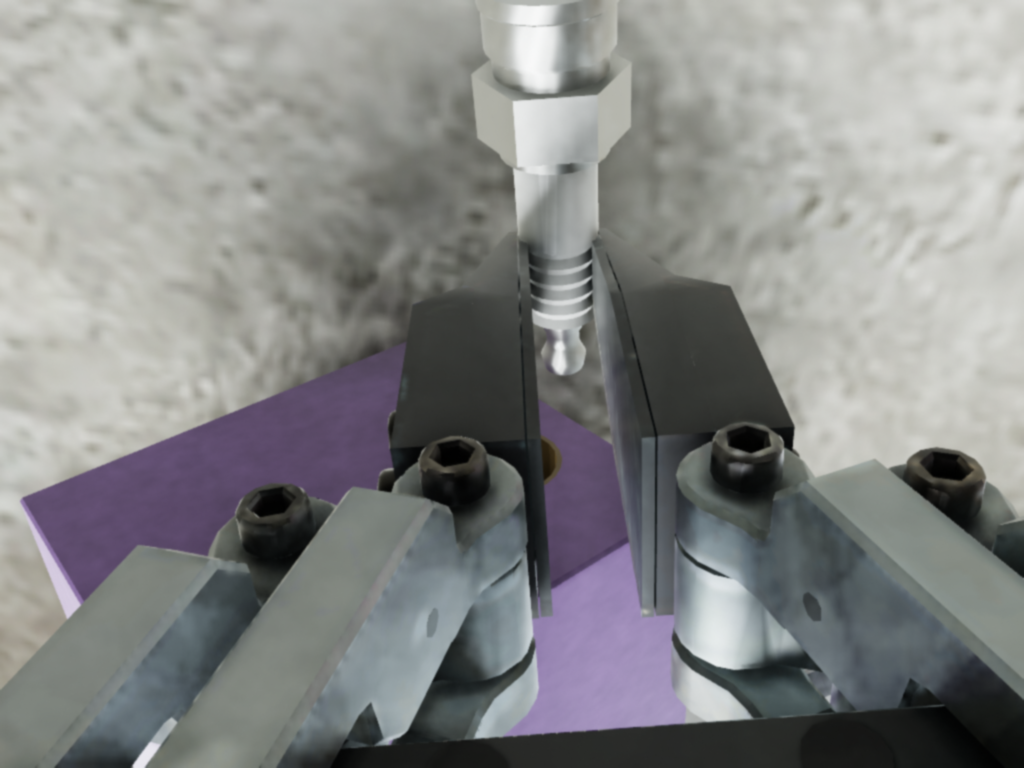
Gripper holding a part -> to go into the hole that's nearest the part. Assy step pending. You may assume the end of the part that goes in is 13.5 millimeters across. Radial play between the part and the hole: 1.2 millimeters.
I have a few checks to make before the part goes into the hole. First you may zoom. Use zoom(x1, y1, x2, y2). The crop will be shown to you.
zoom(300, 90, 880, 670)
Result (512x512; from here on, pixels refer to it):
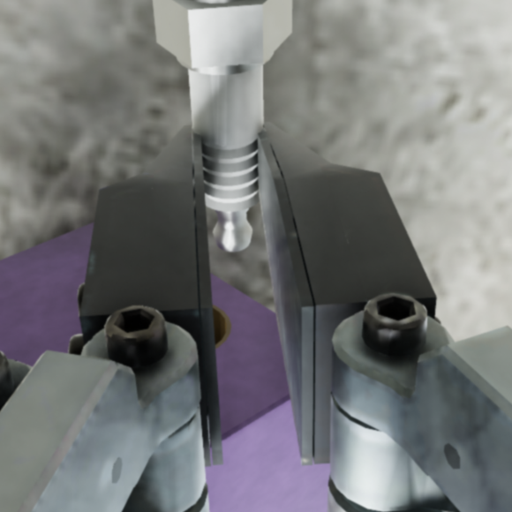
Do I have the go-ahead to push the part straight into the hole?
Not yet. Tilt the part's tail end 8.9 degrees away from the viewer, pivoting on its leading end. Move the part 9.5 mm to the left and 2.6 mm away from the viewer. Then push it straight in.
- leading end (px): (233, 240)
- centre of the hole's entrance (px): (181, 327)
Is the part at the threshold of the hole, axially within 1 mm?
no
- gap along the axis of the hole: 18.8 mm
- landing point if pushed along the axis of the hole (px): (235, 333)
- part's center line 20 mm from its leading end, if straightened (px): (229, 127)
